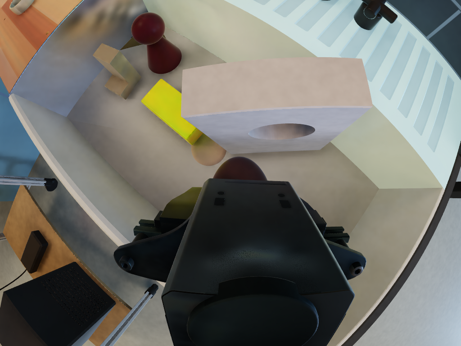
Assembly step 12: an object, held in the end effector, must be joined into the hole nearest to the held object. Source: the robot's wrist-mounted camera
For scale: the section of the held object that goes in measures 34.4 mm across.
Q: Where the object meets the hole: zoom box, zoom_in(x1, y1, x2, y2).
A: zoom_in(180, 30, 420, 270)
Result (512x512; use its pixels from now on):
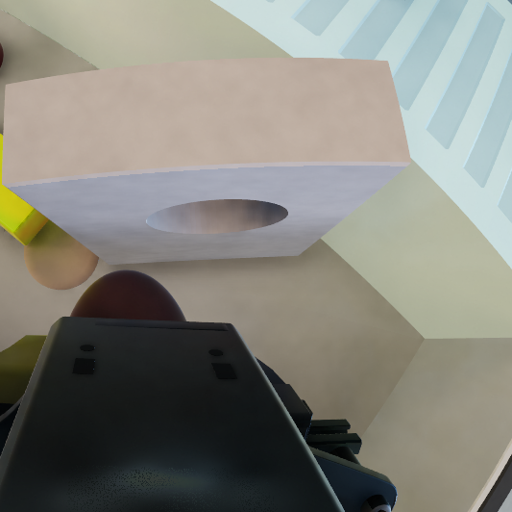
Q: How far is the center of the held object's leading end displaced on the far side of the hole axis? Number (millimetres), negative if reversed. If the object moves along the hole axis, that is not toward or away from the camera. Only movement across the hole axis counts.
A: +7.0
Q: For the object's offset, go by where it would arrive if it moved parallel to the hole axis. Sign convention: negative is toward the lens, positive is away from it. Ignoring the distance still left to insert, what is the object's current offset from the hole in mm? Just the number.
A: 7.0
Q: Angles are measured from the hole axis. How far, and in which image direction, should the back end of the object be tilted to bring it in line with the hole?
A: 1.6° to the left
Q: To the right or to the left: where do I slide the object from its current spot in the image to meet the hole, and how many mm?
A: To the right, 27.3 mm
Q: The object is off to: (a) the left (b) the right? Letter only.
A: a
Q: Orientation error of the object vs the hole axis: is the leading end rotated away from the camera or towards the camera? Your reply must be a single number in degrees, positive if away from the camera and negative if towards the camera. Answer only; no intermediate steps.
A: +14.9
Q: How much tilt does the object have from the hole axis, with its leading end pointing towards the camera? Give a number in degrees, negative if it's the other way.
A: -14.9
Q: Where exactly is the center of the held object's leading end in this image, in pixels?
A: (124, 273)
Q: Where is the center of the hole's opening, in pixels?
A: (217, 218)
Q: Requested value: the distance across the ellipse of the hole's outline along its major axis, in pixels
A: 141 px
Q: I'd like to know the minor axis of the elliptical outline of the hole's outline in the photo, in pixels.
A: 34 px
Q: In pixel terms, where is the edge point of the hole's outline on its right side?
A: (286, 216)
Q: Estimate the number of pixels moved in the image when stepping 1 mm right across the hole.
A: 3.5
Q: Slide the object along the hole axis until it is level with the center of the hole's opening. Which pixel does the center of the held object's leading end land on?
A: (122, 228)
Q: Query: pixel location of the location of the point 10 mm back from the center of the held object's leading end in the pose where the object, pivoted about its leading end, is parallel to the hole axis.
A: (125, 307)
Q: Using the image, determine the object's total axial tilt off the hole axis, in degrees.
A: 14.9°
